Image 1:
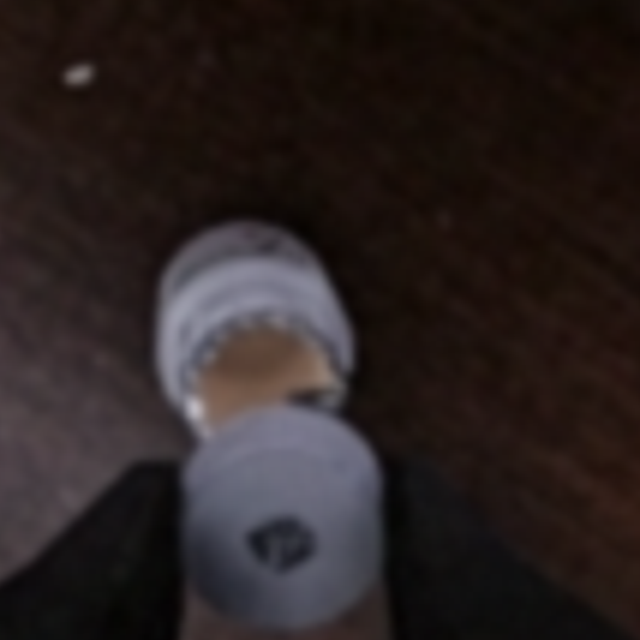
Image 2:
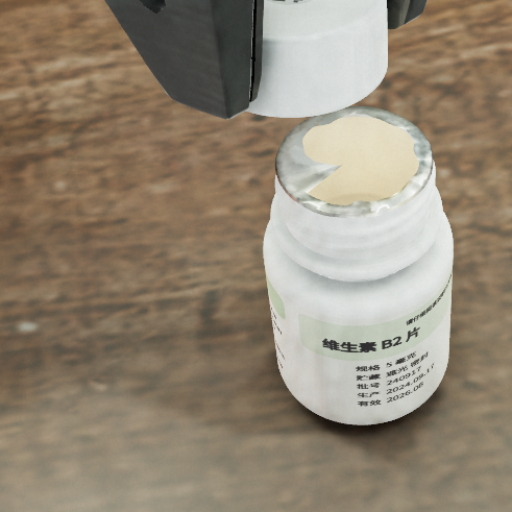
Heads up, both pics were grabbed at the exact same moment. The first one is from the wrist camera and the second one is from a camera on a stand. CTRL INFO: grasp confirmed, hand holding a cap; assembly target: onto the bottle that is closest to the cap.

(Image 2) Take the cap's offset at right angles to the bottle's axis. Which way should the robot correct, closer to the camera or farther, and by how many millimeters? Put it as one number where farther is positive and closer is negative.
-7 mm
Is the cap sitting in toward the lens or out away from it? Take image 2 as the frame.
out
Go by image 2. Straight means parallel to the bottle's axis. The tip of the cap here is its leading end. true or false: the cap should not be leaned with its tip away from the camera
false
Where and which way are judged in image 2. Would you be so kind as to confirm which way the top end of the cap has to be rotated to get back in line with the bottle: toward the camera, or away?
Toward
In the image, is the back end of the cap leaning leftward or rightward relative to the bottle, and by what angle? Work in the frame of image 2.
Rightward, 2°
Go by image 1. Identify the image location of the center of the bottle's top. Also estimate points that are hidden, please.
x=264, y=393
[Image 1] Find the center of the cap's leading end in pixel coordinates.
x=283, y=496
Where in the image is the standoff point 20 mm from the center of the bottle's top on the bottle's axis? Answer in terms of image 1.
x=276, y=448
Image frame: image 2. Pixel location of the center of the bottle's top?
x=353, y=157
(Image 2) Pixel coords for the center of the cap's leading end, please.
x=294, y=64
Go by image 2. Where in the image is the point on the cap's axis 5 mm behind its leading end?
x=293, y=33
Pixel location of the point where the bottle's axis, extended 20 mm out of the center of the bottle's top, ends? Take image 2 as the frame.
x=349, y=46
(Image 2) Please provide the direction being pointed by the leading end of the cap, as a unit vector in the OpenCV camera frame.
[0.01, 0.72, 0.69]
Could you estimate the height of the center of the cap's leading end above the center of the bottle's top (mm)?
12 mm
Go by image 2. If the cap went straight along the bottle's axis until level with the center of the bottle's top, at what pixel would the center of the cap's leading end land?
x=300, y=129
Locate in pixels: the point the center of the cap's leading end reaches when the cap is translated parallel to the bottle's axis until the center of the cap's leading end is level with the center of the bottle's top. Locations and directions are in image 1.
x=275, y=460
